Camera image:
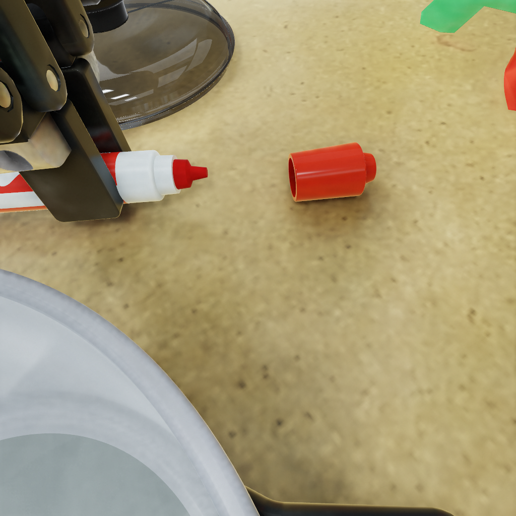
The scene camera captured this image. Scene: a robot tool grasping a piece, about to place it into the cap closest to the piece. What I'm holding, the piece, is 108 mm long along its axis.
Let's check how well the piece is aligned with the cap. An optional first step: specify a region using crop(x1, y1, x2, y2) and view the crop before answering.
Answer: crop(70, 40, 310, 280)
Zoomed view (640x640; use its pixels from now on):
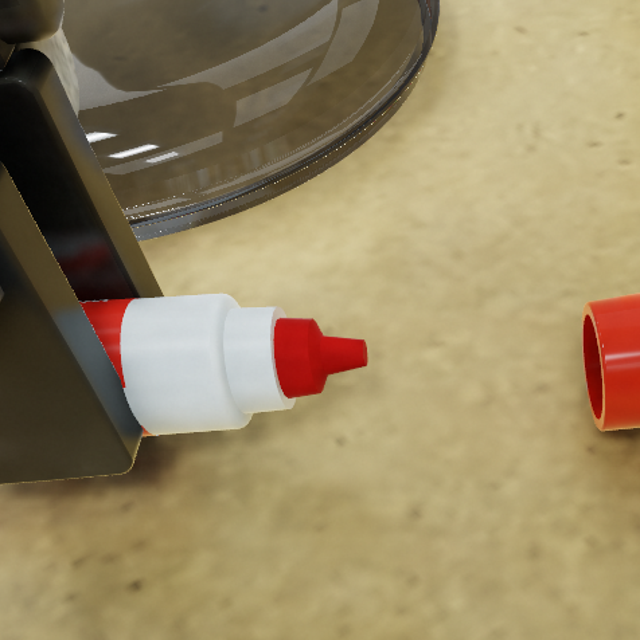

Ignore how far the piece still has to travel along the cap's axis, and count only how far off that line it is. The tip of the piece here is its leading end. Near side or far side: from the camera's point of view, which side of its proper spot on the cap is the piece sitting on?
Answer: Near side

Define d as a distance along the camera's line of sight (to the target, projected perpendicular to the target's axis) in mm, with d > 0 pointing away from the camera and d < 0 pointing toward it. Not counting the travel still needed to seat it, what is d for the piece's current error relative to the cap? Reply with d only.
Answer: -3.8

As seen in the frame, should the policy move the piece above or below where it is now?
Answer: Below

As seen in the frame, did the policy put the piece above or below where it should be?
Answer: Above

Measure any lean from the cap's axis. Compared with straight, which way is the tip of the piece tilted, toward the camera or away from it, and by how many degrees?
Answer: Toward the camera, 6.1°

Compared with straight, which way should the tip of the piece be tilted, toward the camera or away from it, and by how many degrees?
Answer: Away from the camera, 6.1°
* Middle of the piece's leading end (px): [365, 352]
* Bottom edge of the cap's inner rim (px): [598, 419]
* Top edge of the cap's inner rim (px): [587, 313]
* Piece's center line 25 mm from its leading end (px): [164, 366]
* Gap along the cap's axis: 28.2 mm
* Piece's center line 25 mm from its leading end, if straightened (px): [160, 379]
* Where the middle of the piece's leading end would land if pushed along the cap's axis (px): [592, 323]
